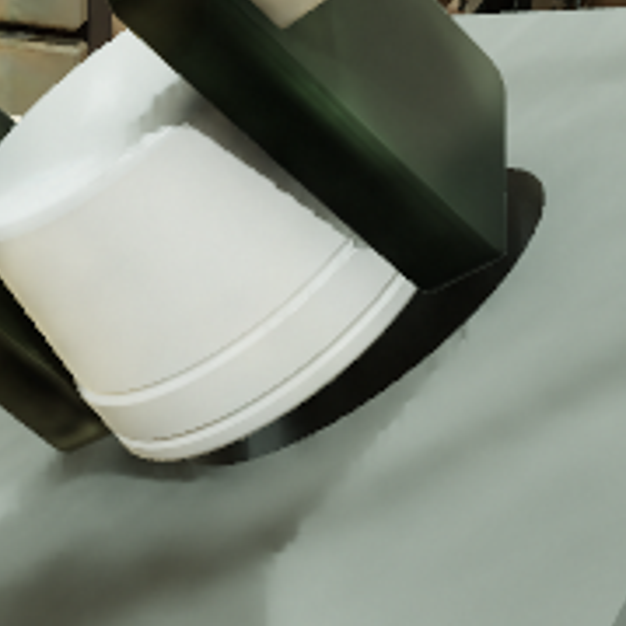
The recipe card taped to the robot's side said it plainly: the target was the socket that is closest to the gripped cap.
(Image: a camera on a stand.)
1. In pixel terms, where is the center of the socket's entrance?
(355,312)

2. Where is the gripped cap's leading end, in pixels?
(282,316)

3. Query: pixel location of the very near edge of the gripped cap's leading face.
(331,383)

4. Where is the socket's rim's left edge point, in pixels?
(178,450)

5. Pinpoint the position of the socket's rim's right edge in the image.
(533,174)

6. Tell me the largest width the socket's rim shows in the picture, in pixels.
450 px

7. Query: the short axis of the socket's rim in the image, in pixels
146 px

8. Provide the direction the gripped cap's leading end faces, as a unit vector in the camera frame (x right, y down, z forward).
[0.60, 0.72, 0.35]

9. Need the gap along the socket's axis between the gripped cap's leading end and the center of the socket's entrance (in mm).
3.4 mm

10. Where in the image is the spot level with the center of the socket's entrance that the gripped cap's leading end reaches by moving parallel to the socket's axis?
(306,347)

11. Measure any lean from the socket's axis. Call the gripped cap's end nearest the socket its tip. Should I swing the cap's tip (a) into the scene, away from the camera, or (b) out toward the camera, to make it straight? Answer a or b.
b
